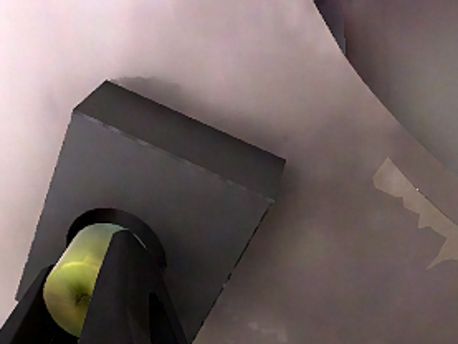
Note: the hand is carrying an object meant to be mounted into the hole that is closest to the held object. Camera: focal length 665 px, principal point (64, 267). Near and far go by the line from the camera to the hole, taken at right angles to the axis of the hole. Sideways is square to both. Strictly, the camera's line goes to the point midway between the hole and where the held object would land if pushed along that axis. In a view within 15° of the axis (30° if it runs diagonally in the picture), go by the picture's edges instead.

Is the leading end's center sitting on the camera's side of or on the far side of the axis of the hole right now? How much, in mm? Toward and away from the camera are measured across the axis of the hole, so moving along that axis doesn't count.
camera's side, 2 mm
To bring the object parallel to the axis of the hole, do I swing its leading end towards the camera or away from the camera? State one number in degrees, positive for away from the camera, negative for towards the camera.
-6
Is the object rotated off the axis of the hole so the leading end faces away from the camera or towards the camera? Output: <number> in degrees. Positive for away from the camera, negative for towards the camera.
+6
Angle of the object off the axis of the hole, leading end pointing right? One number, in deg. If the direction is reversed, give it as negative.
-1
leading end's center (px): (109, 260)
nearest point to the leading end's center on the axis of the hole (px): (108, 265)
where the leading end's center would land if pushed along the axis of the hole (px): (116, 249)
